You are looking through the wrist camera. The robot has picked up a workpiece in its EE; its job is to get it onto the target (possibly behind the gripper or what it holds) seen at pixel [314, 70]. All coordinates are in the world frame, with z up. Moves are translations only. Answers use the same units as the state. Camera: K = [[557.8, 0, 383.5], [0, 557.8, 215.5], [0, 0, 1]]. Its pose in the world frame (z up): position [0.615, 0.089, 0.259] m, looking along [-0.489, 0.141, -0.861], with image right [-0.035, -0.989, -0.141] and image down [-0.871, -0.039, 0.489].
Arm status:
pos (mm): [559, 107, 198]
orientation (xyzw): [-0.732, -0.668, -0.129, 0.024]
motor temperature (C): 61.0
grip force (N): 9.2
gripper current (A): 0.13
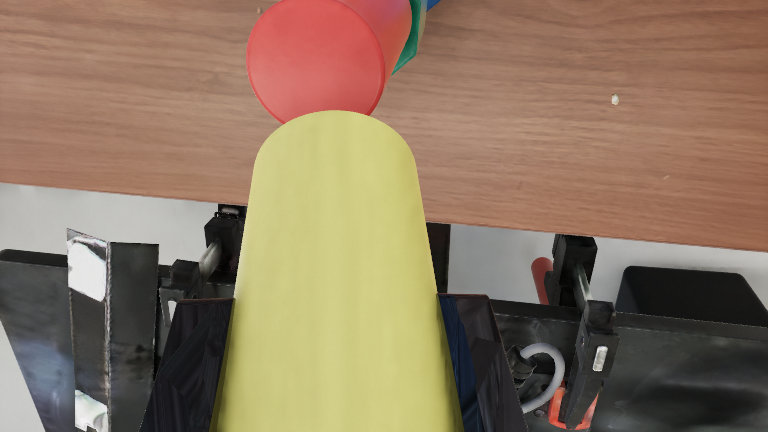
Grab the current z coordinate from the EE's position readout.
198

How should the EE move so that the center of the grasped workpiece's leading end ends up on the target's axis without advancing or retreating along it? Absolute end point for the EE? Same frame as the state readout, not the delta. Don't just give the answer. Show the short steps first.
Now at [559, 107, 198]
Move by [14, 8, 0]
x: 559 + 14 = 573
y: 107 + 8 = 115
z: 198 + 0 = 198
Final answer: [573, 115, 198]
